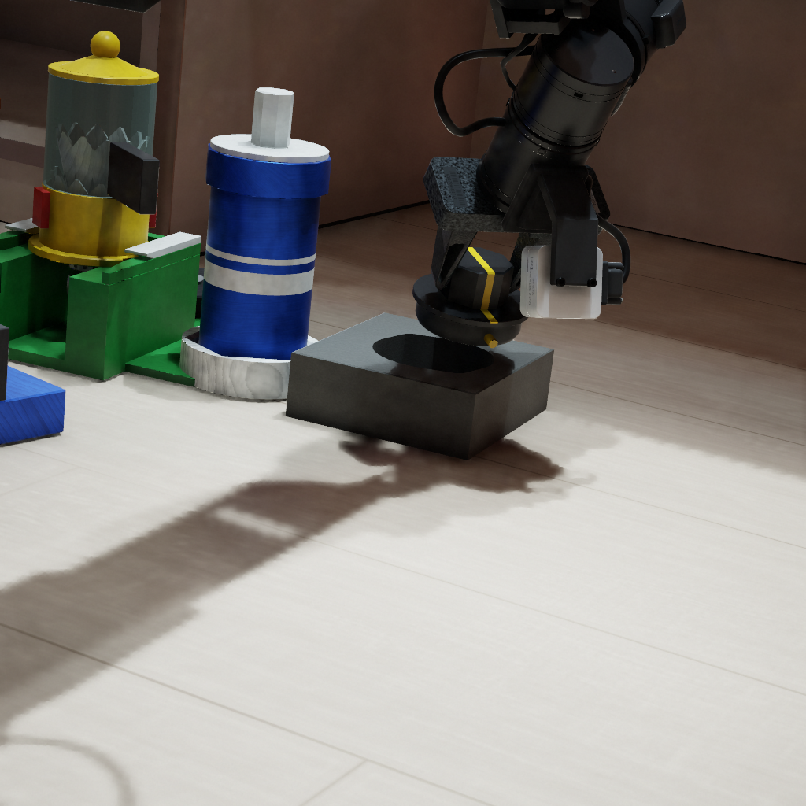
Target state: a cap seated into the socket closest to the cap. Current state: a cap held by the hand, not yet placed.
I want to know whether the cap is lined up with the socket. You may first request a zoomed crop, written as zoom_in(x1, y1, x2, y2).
zoom_in(250, 150, 580, 480)
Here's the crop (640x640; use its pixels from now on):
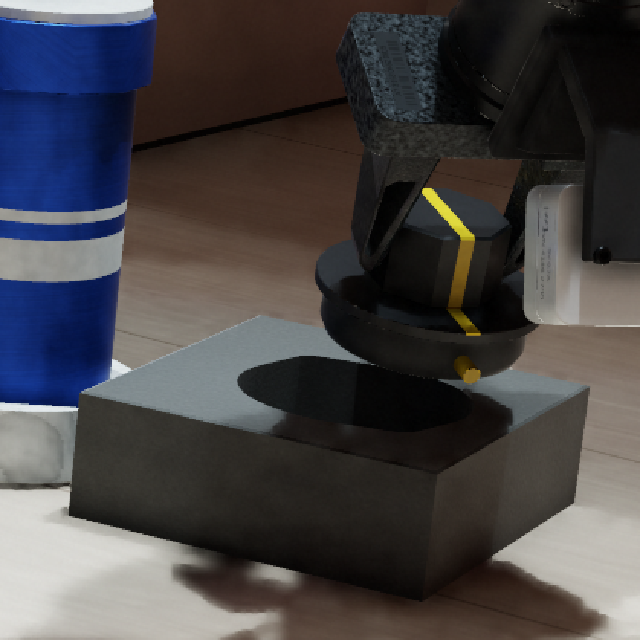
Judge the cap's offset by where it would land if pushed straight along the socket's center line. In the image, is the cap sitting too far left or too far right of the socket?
Right
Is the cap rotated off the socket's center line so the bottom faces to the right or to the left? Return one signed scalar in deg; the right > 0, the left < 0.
-4
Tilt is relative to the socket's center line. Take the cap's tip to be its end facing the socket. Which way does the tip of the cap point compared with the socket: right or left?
Left
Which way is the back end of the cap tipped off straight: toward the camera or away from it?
The back end is tipped toward the camera.
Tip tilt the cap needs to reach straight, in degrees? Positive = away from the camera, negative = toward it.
-9°
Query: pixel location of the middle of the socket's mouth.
(355, 392)
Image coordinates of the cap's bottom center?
(420, 337)
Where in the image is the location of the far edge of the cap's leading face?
(425, 298)
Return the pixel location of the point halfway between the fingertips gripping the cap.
(431, 262)
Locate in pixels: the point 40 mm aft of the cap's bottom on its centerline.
(442, 228)
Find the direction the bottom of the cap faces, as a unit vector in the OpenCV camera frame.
[-0.16, 0.89, 0.44]
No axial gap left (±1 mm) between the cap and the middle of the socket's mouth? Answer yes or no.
no
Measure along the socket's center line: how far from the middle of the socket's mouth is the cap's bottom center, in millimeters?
21.8 mm
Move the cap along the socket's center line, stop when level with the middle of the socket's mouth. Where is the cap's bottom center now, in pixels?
(413, 399)
